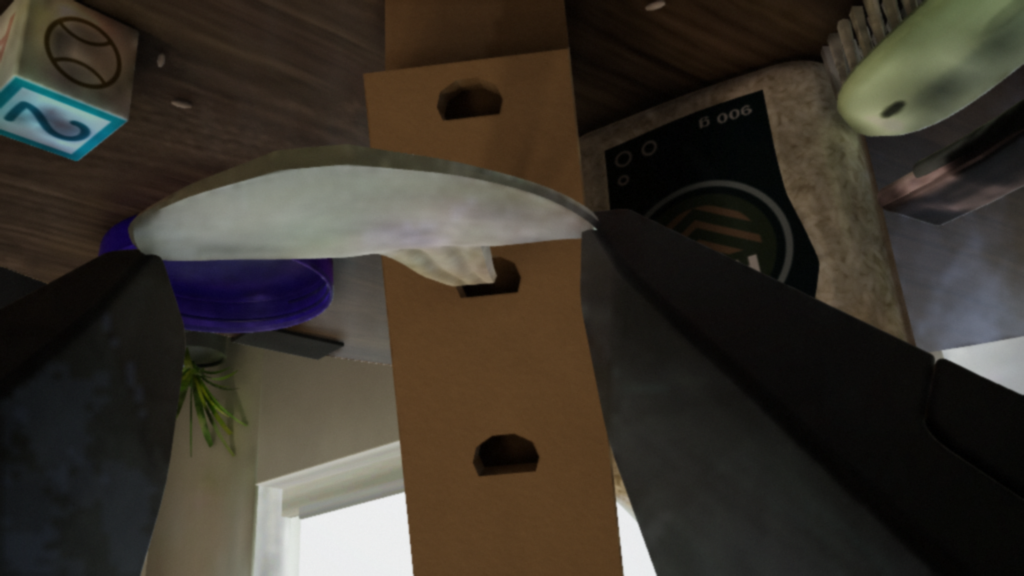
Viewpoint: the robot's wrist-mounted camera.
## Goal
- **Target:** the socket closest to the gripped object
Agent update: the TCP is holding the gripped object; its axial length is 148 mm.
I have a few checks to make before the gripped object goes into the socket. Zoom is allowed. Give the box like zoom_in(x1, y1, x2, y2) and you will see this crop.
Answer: zoom_in(420, 200, 580, 360)
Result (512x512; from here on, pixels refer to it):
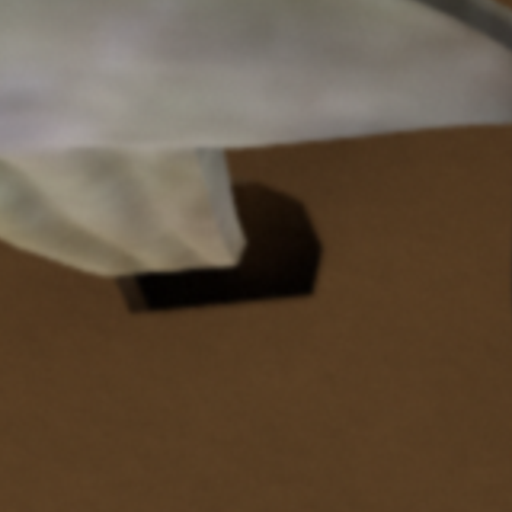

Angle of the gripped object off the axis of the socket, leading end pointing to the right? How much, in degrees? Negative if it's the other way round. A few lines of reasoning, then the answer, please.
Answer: Leading end at [171, 246]
50 mm back along its center line: [105, 199]
If it were straight, that would be at [53, 229]
The difference has a component of 51.1 px to the right
At about 19.36 px/mm, that's 51.1 / 19.36 = 2.6 mm
Its tail end leans asin(2.6 / 50) = 3° that way, so its leading end points to the left
Answer: -3

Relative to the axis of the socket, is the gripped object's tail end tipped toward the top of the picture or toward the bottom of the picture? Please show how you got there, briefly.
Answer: Leading end at [171, 246]
50 mm back along its center line: [105, 199]
If it were straight, that would be at [53, 229]
The difference has a component of 30.1 px toward the top of the picture
At about 19.53 px/mm, that's 30.1 / 19.53 = 1.5 mm
Its tail end leans asin(1.5 / 50) = 2° that way, so its leading end points toward the bottom of the picture
Answer: up

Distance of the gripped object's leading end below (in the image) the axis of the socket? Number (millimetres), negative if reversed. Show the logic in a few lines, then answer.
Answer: Leading end at [171, 246], socket at [214, 242]
Gap along the axis ≈ 12.3 mm
Pushed straight in, it lands at [192, 249]
Its miss has a component of 7.0 px toward the bottom of the picture
Scale that way ≈ 13.95 px/mm
Offset = 7.0 / 13.95 = 0.5 mm
Answer: 0.5

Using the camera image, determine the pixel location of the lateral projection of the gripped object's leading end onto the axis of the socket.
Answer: [195, 238]
